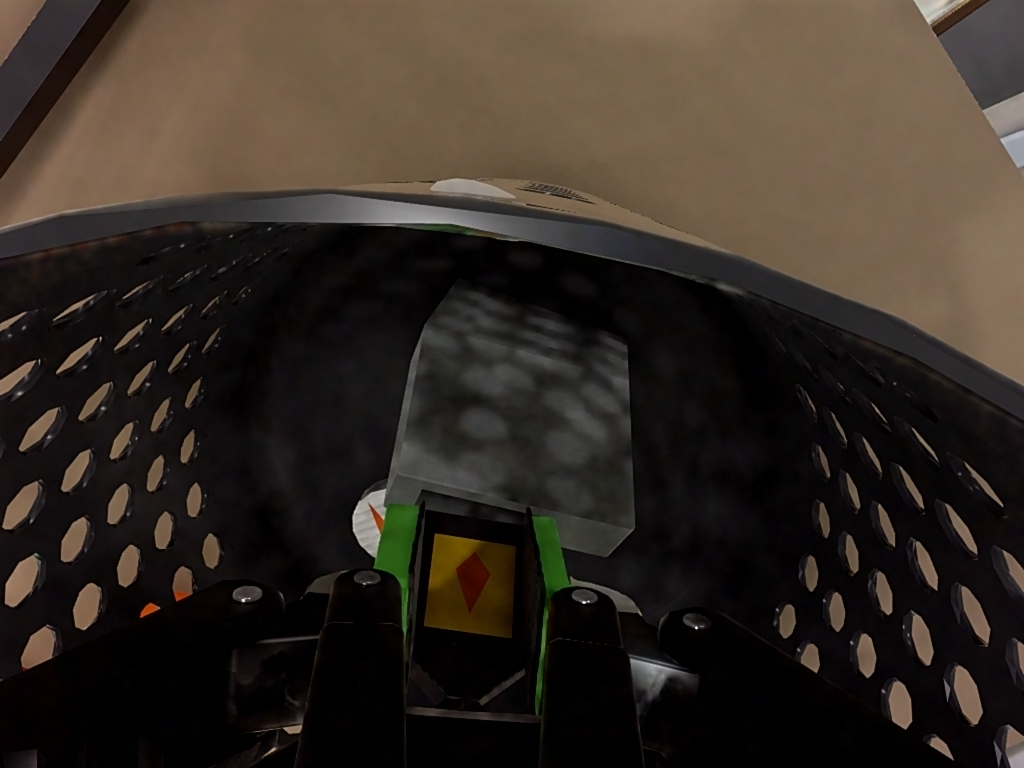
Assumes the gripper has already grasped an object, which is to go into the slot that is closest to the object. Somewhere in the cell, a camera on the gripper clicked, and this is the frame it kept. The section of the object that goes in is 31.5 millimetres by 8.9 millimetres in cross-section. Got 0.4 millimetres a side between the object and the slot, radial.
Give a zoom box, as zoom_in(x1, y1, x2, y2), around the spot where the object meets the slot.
zoom_in(250, 380, 610, 740)
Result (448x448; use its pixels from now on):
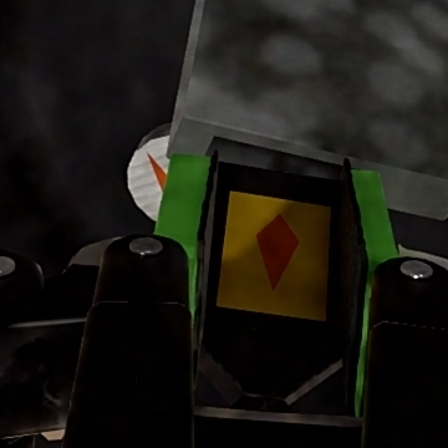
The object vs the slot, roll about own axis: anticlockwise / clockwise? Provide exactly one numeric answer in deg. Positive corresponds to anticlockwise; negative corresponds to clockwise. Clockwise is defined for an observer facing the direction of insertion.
5
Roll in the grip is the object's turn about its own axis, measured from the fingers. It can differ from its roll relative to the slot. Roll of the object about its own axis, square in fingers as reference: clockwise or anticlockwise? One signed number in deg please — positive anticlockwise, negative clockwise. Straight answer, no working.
-8
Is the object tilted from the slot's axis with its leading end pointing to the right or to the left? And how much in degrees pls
left, 1 degree
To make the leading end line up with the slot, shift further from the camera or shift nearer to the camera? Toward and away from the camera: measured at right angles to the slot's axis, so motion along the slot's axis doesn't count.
further
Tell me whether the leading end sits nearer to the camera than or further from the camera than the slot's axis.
nearer
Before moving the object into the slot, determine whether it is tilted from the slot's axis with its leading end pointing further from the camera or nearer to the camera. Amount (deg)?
further, 1 degree
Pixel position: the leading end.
(279, 181)
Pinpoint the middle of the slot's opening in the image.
(284, 164)
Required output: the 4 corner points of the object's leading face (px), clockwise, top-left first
(215, 159), (350, 181), (339, 201), (208, 180)
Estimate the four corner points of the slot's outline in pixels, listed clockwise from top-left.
(214, 135), (365, 170), (349, 191), (203, 158)
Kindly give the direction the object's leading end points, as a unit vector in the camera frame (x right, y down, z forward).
[0.04, -0.76, 0.65]
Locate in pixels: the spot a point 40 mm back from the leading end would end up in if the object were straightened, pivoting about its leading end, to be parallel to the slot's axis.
(256, 395)
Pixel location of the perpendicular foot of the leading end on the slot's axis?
(280, 206)
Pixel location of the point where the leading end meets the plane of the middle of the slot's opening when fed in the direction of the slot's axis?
(283, 137)
